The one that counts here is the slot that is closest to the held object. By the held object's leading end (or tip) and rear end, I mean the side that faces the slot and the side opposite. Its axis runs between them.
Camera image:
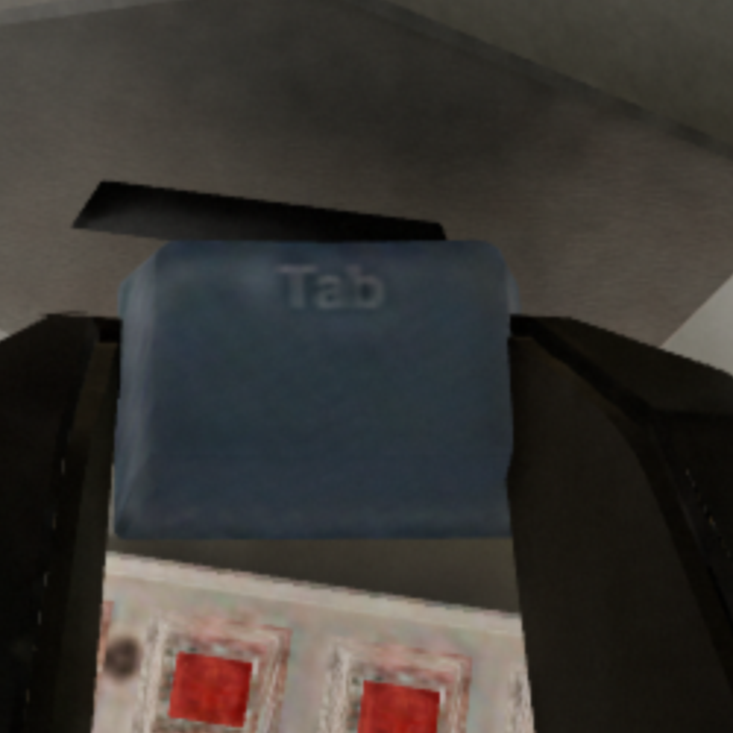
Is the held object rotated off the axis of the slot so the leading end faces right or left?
Left
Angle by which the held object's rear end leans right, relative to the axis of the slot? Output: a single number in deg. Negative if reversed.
8
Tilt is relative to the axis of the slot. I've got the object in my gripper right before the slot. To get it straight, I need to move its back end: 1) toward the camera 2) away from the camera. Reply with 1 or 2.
2
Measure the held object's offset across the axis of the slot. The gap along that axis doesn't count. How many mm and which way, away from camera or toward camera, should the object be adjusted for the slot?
8.9 mm away from the camera.
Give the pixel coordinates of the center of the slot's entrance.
(267, 228)
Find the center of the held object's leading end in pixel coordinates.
(324, 253)
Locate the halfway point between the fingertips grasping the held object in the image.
(327, 347)
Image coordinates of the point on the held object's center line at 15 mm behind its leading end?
(331, 474)
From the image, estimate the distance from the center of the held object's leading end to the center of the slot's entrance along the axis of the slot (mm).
4.4 mm
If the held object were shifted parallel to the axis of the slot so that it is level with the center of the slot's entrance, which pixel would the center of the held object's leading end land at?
(330, 192)
